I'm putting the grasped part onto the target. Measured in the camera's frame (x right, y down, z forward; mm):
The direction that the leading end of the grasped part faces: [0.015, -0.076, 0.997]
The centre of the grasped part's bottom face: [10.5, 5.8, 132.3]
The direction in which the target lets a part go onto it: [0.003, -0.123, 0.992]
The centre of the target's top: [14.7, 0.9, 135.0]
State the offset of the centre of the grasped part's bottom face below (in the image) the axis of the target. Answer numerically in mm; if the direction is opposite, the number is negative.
4.6

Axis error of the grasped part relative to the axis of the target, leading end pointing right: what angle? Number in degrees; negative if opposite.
0.7

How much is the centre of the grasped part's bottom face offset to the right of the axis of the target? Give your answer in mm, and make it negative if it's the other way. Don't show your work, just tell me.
-4.3

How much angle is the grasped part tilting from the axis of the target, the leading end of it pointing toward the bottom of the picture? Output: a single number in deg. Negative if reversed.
2.7
